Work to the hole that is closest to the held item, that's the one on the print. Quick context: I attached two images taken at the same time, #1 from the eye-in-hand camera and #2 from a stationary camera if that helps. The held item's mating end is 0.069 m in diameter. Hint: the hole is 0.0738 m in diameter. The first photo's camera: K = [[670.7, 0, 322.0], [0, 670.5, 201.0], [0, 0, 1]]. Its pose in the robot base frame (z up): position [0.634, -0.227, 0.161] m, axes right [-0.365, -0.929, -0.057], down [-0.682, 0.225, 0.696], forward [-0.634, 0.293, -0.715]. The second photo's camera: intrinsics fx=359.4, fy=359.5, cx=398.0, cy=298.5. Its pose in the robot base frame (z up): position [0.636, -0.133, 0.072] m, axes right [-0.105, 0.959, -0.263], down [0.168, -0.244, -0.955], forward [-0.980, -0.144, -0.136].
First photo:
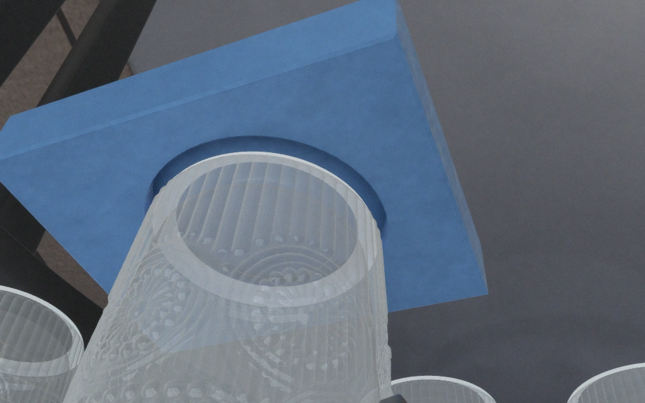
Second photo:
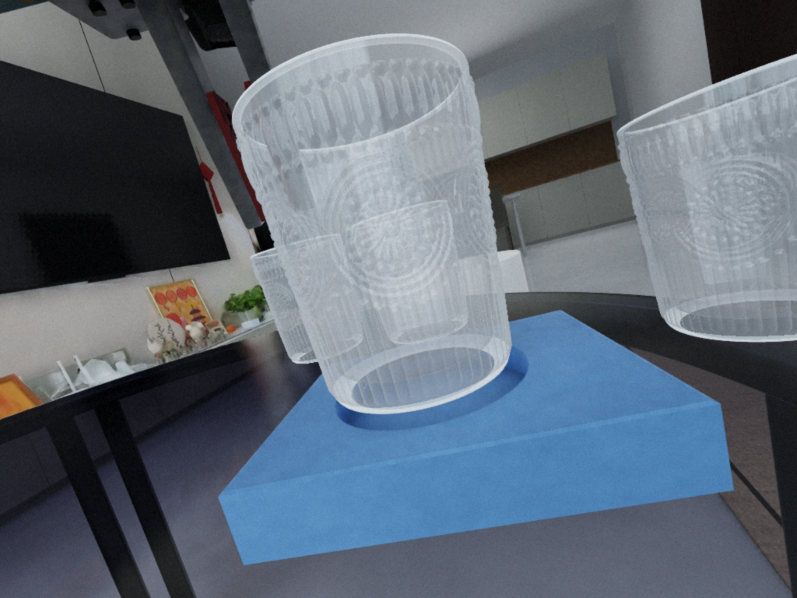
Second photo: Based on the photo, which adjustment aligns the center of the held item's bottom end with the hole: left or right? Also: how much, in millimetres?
right, 2 mm

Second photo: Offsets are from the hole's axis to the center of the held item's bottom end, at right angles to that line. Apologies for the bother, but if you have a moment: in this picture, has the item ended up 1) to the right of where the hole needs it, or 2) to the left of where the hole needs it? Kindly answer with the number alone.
2

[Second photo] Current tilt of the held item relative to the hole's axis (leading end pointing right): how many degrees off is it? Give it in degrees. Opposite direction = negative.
-1

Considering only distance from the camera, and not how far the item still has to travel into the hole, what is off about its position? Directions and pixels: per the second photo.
It is too close to the camera

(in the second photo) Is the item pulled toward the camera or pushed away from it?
pulled
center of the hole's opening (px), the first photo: [266, 230]
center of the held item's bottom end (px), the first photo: [267, 229]
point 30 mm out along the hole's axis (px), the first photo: [253, 311]
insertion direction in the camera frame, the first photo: [0.06, -0.70, 0.72]
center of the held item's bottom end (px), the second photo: [421, 373]
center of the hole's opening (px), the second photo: [428, 376]
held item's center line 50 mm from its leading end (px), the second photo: [388, 243]
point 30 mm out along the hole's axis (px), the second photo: [408, 301]
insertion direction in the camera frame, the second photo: [0.26, 0.96, 0.14]
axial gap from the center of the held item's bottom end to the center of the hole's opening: 3 mm
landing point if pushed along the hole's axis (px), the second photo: [423, 380]
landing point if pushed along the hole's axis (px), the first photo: [268, 223]

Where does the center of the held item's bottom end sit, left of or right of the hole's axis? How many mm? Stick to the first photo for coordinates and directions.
0 mm

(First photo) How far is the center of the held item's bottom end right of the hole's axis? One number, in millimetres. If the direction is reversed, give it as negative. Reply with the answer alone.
0
